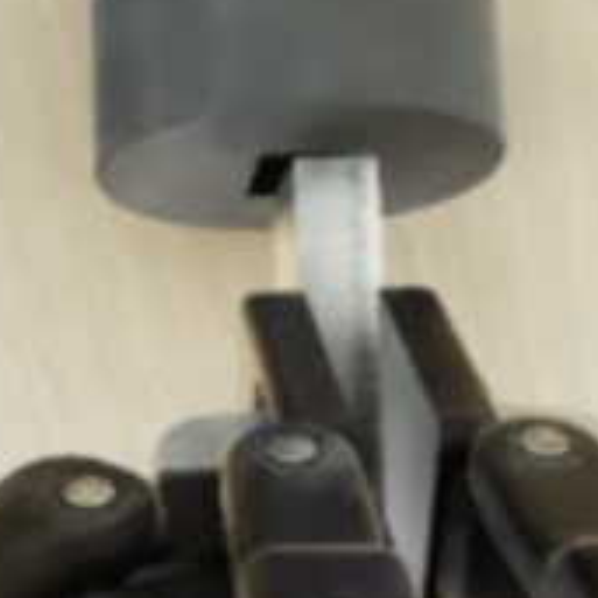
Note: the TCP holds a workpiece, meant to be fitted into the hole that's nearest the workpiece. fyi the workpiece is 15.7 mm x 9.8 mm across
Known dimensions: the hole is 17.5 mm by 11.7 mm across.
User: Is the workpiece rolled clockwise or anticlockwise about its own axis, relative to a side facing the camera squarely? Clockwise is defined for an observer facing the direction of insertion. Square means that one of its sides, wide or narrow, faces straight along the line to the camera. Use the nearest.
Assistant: Clockwise
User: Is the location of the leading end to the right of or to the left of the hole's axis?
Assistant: Right
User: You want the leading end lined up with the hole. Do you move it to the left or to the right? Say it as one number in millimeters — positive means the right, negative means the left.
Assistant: -3.0
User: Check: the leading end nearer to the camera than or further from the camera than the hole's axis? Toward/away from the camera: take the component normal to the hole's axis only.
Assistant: Nearer
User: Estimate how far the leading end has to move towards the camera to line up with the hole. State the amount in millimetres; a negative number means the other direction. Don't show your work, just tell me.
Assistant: -7.9
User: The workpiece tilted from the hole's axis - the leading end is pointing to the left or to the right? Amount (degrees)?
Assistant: 0°
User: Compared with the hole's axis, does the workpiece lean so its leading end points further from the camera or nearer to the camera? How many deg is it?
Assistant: 0°
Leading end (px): (322, 175)
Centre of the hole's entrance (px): (298, 175)
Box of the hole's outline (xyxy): [244, 152, 356, 196]
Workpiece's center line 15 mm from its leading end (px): (328, 295)
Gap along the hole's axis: 2.7 mm
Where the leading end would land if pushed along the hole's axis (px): (321, 153)
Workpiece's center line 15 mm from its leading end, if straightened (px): (328, 295)
